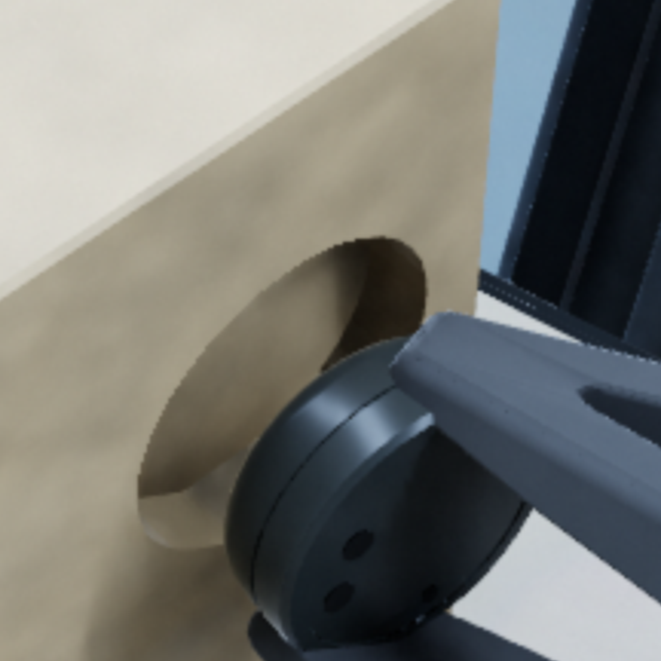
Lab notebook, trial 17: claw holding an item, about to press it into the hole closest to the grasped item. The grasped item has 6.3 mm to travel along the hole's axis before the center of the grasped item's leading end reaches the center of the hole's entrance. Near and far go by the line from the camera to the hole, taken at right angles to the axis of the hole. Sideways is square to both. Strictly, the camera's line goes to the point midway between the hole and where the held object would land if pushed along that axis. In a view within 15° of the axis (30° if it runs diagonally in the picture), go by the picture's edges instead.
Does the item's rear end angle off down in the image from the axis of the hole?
Yes
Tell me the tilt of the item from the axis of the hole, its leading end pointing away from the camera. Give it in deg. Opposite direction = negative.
5
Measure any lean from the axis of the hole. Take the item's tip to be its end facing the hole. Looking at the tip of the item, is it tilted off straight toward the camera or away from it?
Away
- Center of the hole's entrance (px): (285, 398)
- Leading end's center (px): (334, 442)
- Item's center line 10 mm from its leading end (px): (403, 513)
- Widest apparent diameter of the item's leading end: 288 px
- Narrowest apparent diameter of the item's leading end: 146 px
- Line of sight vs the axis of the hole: 64°
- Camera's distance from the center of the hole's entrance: 27.6 cm
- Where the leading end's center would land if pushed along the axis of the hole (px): (286, 400)
